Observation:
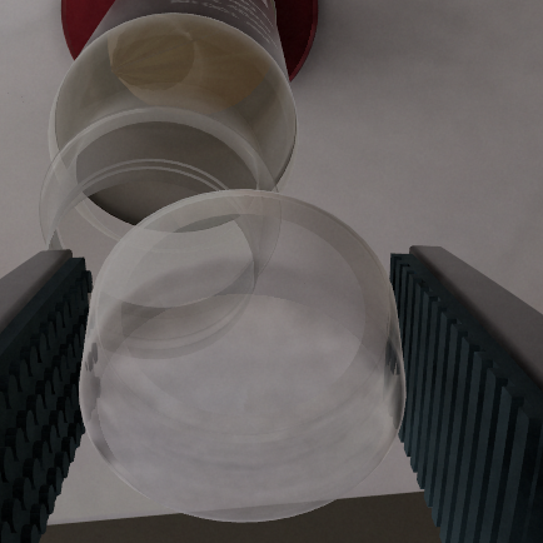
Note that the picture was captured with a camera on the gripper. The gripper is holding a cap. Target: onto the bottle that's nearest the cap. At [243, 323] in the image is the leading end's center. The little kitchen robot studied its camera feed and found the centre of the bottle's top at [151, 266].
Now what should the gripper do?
Shift the cap 14 mm left and 1 mm farther from the camera. Then guide it straight on.

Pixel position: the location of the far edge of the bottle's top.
[148, 352]

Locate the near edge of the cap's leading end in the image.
[259, 185]

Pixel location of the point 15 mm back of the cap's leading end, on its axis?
[242, 390]

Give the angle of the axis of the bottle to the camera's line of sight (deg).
30

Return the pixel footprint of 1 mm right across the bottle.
6.4

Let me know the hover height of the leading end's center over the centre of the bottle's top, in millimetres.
16

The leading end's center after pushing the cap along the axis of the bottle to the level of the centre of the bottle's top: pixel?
[241, 265]

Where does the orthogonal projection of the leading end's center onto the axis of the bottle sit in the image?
[141, 324]
